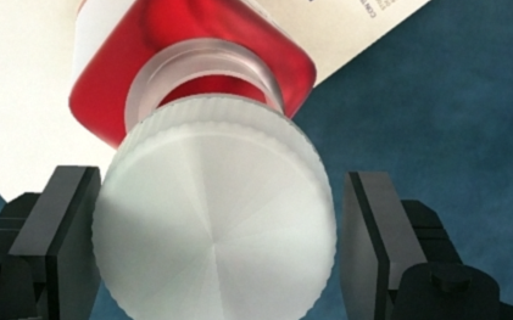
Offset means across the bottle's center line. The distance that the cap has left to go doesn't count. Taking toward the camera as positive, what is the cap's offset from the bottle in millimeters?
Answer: 6 mm
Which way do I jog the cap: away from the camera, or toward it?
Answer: away
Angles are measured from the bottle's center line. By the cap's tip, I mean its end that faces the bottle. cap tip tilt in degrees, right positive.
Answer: 8
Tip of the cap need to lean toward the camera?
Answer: Yes
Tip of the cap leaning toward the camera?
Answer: No
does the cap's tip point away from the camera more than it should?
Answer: yes
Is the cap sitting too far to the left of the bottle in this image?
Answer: Yes
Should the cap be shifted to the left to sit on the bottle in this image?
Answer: No
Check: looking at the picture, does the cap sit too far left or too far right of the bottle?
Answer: Too far left
